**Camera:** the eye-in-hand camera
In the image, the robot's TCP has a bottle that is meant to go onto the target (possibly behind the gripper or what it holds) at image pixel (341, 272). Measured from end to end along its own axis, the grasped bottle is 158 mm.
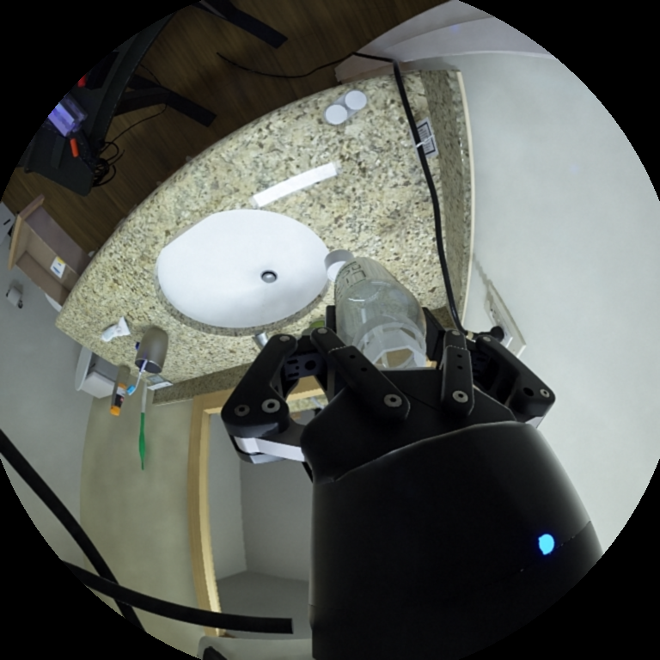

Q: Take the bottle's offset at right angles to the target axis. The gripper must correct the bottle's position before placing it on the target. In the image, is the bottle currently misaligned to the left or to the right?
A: To the right
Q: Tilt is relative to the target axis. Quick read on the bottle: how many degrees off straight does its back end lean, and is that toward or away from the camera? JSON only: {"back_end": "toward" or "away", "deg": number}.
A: {"back_end": "toward", "deg": 28.7}
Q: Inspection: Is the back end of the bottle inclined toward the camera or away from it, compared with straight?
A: The back end is inclined 28.7° toward the camera.
